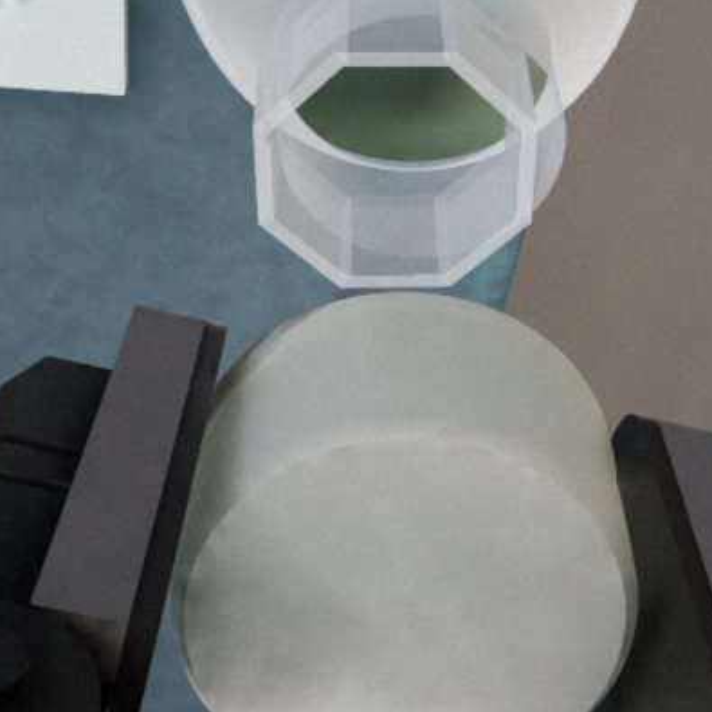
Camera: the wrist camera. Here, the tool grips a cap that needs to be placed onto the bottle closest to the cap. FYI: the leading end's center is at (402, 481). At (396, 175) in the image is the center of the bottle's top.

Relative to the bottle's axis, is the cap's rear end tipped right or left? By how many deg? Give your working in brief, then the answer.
Leading end at (402, 481)
10 mm back along its center line: (404, 561)
If it were straight, that would be at (405, 582)
The difference has a component of 0.3 px left
At about 14.46 px/mm, that's 0.3 / 14.46 = 0.0 mm
Its rear end leans asin(0.0 / 10) = 0° that way
Final answer: 0°
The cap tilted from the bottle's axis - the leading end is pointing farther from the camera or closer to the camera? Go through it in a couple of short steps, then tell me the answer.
If it were straight, the cap would be seen about 44° from end-on
It's seen about 33° from end-on
Its rear end leans 44 - 33 = 11° closer to the camera, so its leading end points farther from the camera
Final answer: Farther
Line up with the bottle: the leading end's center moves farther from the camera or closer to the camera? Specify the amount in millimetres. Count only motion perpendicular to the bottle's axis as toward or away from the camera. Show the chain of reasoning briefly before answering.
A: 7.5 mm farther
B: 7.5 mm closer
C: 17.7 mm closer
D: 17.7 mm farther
Leading end at (402, 481), bottle at (396, 175)
Gap along the axis ≈ 30.4 mm
Pushed straight on, it lands at (394, 245)
Its miss has a component of 69.9 px farther from the camera
Scale that way ≈ 9.31 px/mm
Offset = 69.9 / 9.31 = 7.5 mm
Final answer: B
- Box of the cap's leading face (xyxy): [189, 292, 612, 649]
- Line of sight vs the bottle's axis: 33°
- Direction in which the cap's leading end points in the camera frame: [-0.04, -0.44, 0.90]
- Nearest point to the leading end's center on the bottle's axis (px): (404, 405)
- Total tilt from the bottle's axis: 11°
